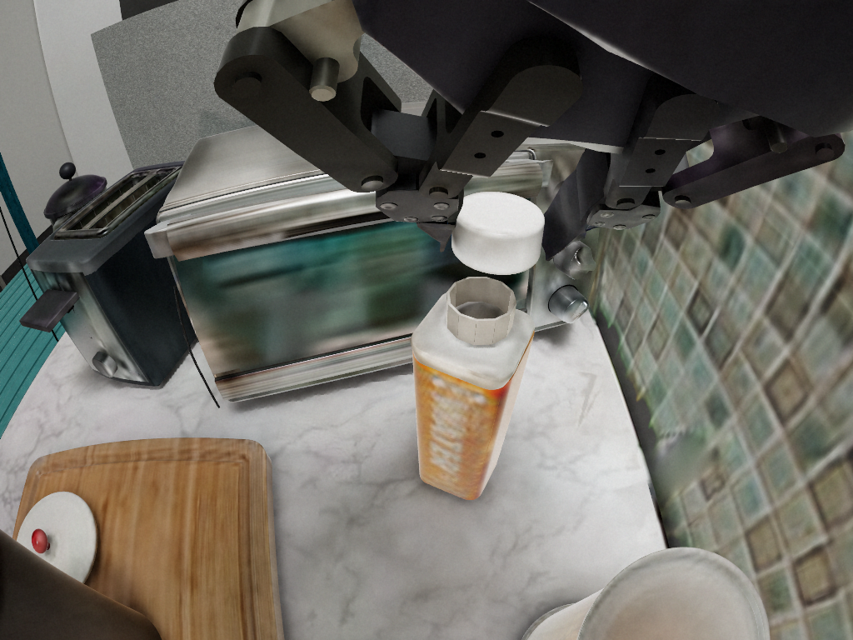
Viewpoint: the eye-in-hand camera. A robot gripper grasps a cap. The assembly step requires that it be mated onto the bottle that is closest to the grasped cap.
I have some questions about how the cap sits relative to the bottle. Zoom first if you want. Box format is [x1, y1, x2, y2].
[390, 140, 600, 350]
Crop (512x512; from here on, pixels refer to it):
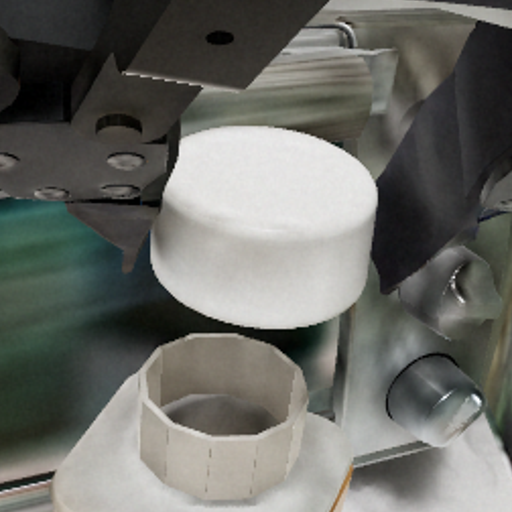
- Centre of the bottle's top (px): (223, 384)
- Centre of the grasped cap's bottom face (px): (258, 266)
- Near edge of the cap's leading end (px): (252, 331)
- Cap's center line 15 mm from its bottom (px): (266, 199)
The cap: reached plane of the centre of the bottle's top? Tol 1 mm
No
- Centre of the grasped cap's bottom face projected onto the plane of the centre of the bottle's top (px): (243, 392)
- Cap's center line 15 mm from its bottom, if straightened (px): (265, 199)
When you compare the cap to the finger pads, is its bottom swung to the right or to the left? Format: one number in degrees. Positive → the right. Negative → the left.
0
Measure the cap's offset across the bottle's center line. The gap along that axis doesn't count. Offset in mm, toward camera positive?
1.9 mm
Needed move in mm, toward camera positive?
-1.9 mm
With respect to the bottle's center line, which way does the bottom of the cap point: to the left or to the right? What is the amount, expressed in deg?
1° left
